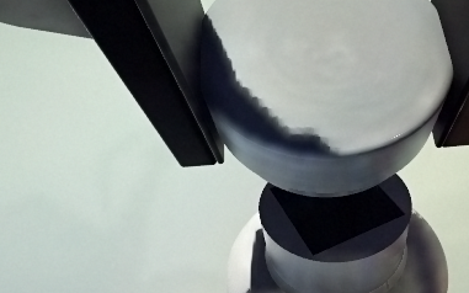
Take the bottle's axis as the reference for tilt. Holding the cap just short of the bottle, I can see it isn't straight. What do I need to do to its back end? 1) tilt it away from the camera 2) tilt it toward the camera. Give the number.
1

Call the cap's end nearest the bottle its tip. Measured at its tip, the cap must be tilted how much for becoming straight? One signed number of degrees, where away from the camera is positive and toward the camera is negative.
-19°

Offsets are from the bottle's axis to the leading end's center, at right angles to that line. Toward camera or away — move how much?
7.5 mm toward the camera.

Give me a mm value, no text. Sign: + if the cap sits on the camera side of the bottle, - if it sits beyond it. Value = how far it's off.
-7.5

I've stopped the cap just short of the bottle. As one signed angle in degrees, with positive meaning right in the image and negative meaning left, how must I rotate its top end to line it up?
-2°

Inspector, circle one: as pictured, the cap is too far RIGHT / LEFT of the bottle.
Left

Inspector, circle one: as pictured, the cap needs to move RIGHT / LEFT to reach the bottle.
Right
